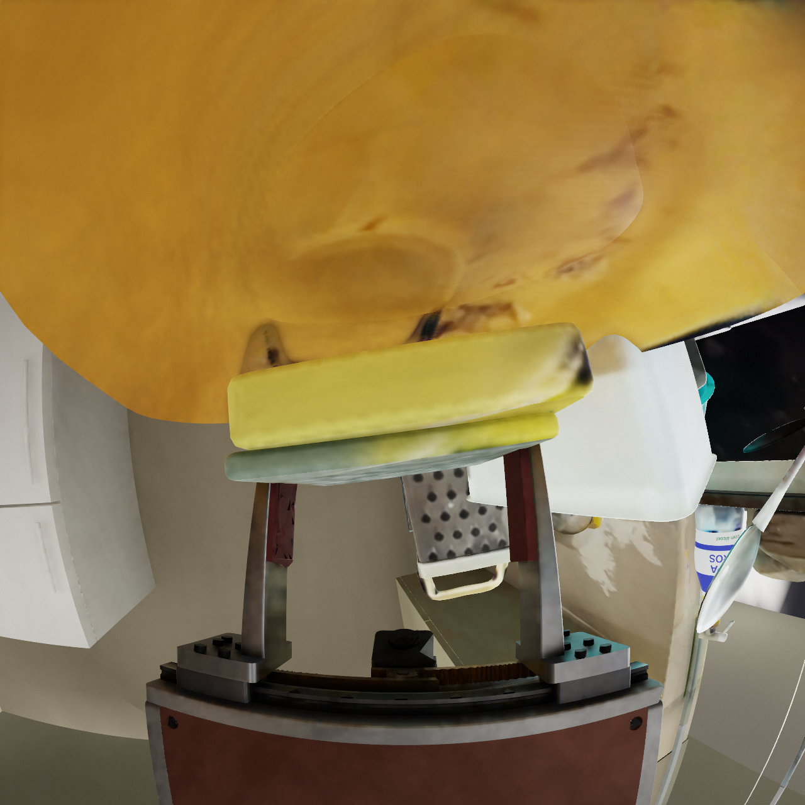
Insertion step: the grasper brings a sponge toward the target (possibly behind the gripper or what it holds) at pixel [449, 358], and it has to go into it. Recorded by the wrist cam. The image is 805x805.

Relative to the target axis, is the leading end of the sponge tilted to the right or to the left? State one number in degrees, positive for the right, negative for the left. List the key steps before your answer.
Leading end at (404, 400)
20 mm back along its center line: (413, 456)
If it were straight, that would be at (412, 456)
The difference has a component of 1.1 px to the right
At about 2.87 px/mm, that's 1.1 / 2.87 = 0.4 mm
Its tail end leans asin(0.4 / 20) = 1° that way, so its leading end points to the left
Answer: -1
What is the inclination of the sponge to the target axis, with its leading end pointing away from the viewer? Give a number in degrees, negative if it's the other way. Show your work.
If it were straight, the sponge would be seen about 85° from end-on
It's seen about 78° from end-on
Its tail end leans 85 - 78 = 7° toward the viewer, so its leading end points away from the viewer
Answer: 7
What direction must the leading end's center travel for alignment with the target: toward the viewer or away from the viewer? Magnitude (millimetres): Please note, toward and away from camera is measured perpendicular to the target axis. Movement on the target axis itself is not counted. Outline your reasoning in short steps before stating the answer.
Leading end at (404, 400), target at (449, 358)
Gap along the axis ≈ 10.1 mm
Pushed straight in, it lands at (400, 372)
Its miss has a component of 6.9 px away from the viewer
Scale that way ≈ 0.48 px/mm
Offset = 6.9 / 0.48 = 14.4 mm
Answer: toward, 14.4 mm
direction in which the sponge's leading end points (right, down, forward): [-0.15, -0.97, 0.20]
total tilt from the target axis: 7 degrees
